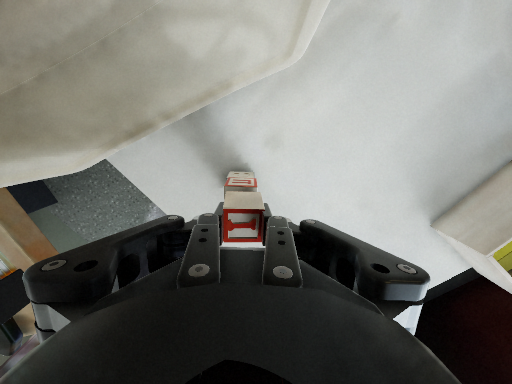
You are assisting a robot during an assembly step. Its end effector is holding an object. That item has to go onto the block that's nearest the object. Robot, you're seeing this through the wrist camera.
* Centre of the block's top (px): (240, 201)
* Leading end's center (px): (243, 206)
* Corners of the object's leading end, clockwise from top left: (225, 190), (261, 191), (258, 220), (226, 220)
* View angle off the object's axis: 29°
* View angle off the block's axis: 23°
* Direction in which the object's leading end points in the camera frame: [-0.08, -0.42, 0.90]
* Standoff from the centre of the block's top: 5 mm
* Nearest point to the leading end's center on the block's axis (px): (240, 204)
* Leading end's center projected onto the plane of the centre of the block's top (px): (243, 204)
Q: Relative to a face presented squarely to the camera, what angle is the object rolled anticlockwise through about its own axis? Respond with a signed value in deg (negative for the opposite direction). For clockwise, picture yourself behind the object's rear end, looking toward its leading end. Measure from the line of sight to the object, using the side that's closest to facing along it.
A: -3
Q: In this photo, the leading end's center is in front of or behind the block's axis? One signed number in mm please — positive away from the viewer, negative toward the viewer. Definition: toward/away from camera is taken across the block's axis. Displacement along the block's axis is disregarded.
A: 2
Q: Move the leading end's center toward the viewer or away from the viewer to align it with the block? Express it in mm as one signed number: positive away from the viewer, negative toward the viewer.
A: -2
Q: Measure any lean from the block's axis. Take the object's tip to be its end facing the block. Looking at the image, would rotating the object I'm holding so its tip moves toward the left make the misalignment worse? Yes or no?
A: Yes
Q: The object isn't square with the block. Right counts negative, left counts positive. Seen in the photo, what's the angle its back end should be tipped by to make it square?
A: 4°
